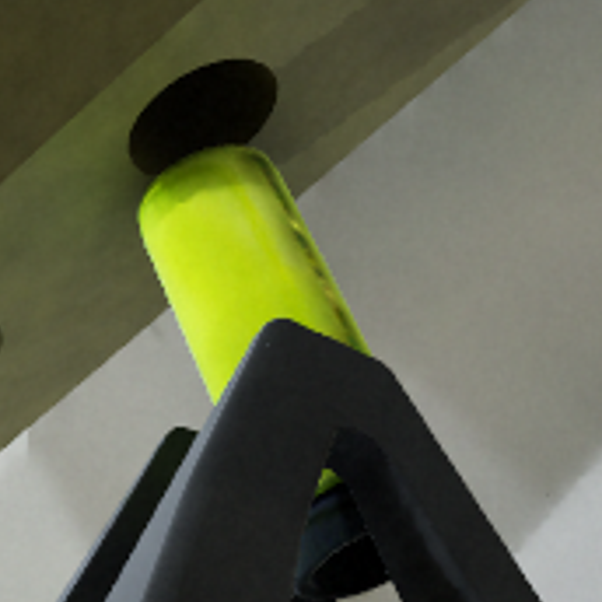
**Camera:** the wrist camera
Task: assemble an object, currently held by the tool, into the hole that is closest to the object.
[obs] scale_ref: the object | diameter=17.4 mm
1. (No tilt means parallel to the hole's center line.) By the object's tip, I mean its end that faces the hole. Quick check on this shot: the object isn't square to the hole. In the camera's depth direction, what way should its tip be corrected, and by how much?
Toward the camera, 2°
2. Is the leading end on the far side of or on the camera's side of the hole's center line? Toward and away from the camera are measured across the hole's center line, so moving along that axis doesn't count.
far side
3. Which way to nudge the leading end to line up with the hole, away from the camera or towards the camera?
towards
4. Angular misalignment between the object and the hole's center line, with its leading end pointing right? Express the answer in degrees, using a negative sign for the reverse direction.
5
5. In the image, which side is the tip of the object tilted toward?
Right
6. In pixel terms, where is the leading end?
(203, 189)
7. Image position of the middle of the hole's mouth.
(204, 119)
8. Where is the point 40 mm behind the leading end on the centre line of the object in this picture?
(343, 486)
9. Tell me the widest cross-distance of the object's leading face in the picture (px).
147 px
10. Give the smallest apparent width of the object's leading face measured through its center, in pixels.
82 px
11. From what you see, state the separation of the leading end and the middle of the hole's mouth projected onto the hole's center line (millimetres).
2 mm
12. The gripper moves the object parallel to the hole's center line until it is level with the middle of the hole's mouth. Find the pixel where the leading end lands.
(195, 175)
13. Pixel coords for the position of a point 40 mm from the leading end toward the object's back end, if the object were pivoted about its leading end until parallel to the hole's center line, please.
(376, 474)
